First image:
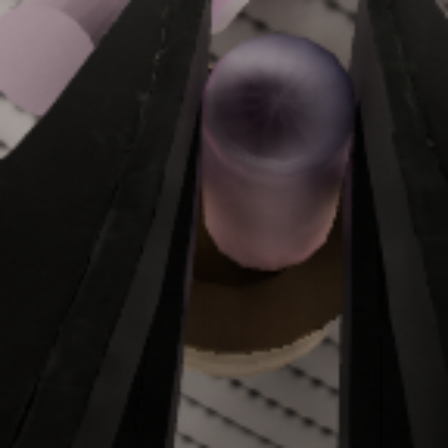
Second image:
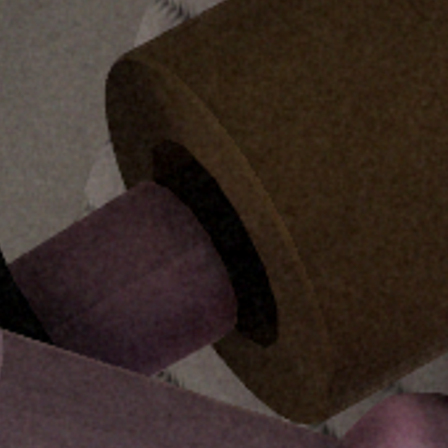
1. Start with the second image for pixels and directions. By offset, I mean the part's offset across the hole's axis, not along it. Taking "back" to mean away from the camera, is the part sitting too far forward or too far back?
too far back
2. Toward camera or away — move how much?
4.2 mm toward the camera.
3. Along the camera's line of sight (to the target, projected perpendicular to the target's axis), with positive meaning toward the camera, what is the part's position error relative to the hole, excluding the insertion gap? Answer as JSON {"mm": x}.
{"mm": -4.2}
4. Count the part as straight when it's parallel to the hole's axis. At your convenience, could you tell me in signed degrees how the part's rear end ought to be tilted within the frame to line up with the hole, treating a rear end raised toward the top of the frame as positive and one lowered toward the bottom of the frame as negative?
+1.5°
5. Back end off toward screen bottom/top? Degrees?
Toward screen bottom, 1.5°
